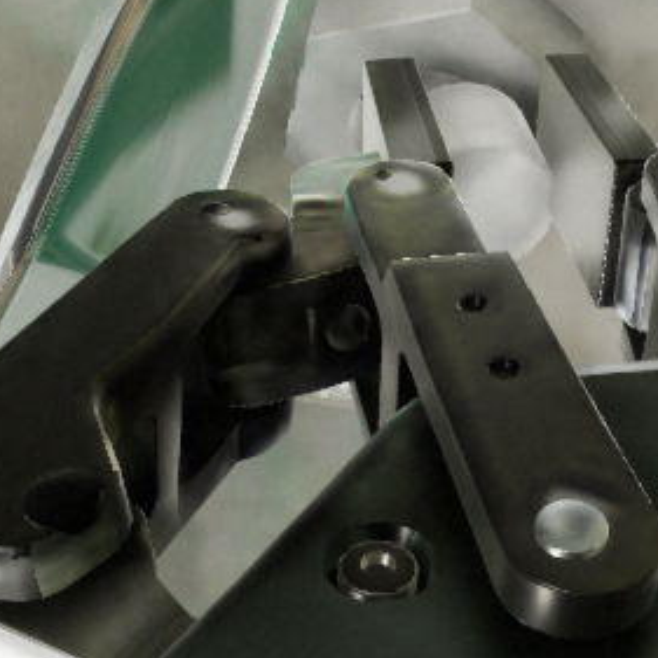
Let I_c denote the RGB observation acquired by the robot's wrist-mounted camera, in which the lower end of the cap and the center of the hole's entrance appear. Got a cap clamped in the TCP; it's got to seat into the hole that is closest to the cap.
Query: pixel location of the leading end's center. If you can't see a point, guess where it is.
[456, 146]
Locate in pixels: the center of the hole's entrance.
[428, 132]
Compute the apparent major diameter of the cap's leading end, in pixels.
147 px
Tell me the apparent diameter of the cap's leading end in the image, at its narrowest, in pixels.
120 px
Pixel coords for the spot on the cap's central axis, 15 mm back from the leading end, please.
[478, 200]
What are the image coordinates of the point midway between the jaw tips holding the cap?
[471, 127]
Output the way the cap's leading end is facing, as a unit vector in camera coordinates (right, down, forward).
[-0.09, -0.53, 0.85]
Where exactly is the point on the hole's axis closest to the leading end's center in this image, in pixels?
[426, 150]
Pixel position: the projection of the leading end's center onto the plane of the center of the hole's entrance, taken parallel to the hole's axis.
[458, 128]
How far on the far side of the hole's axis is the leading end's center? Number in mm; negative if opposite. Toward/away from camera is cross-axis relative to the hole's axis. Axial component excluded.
-1.6
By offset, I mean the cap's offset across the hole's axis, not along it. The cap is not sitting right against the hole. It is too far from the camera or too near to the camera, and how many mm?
Too near to the camera, by 1.6 mm.
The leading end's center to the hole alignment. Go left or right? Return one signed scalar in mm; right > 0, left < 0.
-4.7
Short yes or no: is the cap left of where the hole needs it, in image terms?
No
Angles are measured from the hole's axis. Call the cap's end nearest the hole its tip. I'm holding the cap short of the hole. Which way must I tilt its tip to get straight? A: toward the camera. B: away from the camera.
A
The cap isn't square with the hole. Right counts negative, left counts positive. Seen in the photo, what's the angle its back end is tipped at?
-15.4°
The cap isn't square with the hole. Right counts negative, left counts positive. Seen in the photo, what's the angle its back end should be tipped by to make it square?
15.4°
